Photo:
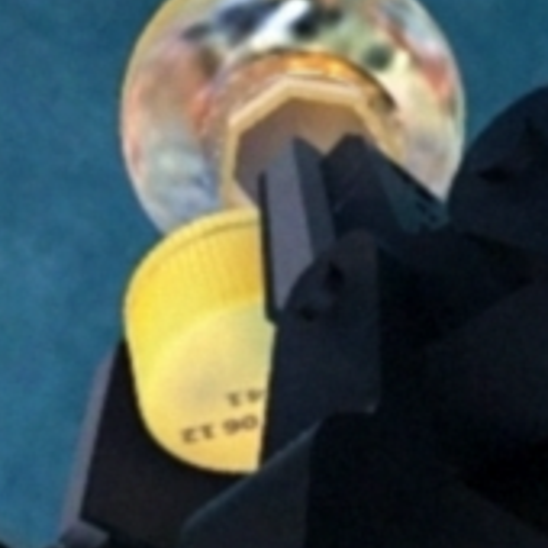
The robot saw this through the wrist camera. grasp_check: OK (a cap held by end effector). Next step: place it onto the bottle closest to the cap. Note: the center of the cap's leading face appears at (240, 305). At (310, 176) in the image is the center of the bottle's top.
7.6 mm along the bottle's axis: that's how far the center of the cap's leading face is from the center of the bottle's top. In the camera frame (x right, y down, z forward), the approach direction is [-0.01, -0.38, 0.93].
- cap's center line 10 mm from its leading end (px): (256, 357)
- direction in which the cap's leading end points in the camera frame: [-0.22, -0.65, 0.73]
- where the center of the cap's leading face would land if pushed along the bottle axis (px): (242, 285)
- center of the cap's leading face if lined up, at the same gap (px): (314, 189)
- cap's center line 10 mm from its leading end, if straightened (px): (239, 335)
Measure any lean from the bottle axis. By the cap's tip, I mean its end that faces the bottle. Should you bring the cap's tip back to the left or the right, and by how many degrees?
The right, 10°
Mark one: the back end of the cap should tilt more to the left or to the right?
left
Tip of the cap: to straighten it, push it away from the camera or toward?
Away
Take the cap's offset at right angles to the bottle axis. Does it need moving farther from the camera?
No.
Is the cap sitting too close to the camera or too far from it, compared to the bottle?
Too far
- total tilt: 23°
